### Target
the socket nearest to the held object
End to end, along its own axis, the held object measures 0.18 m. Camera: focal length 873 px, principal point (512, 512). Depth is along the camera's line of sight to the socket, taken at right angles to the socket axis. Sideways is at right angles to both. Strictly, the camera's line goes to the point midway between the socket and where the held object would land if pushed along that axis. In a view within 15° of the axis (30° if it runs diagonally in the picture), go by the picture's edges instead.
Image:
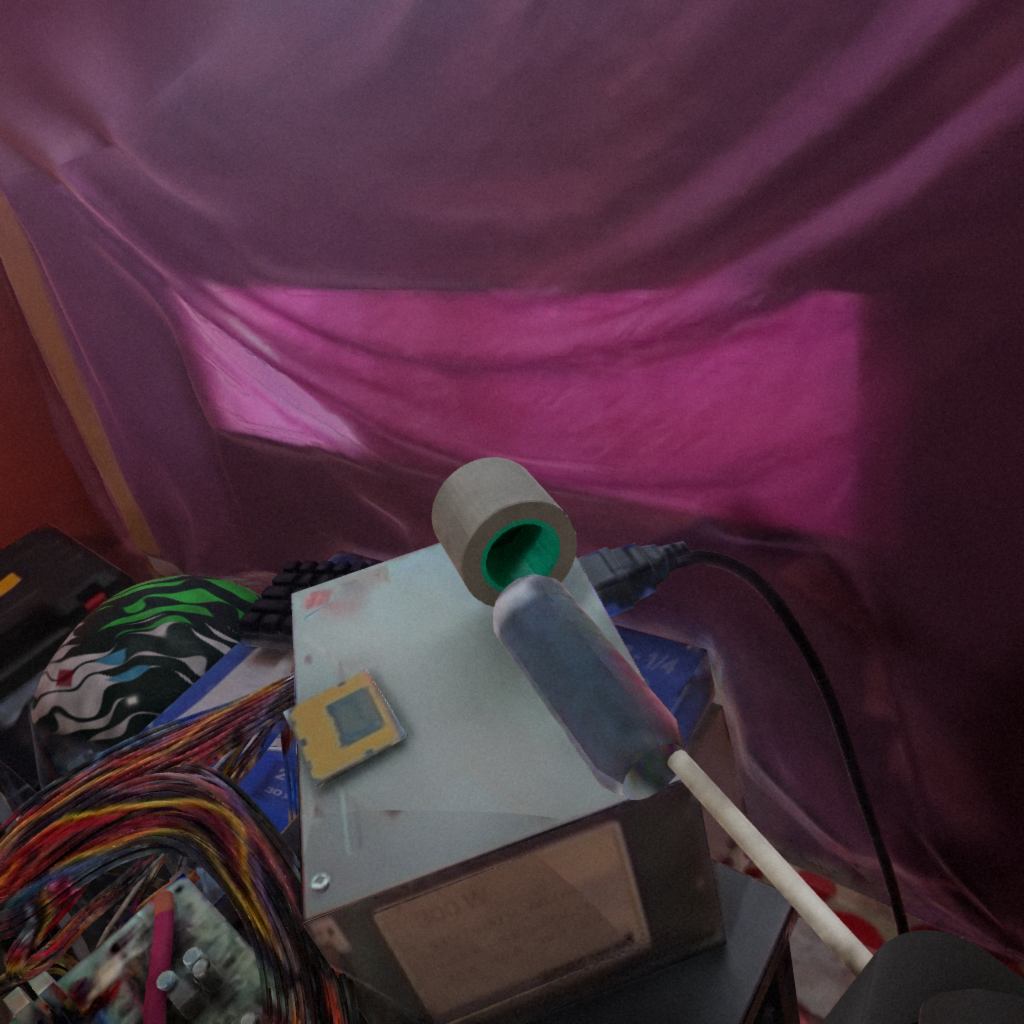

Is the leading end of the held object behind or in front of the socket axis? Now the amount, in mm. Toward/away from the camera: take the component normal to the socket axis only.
13.5 mm in front
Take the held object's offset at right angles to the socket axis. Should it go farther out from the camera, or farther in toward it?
Farther out from the camera, 13.5 mm.
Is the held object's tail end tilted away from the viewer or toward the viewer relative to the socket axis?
away
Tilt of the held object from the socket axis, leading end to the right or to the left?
left
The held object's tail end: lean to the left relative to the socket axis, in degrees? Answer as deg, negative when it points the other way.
-3.6
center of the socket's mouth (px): (521, 556)
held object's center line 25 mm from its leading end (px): (568, 657)
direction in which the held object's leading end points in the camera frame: [-0.46, -0.50, 0.74]
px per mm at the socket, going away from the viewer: 2.6
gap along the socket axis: 34.0 mm
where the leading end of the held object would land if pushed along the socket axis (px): (481, 540)
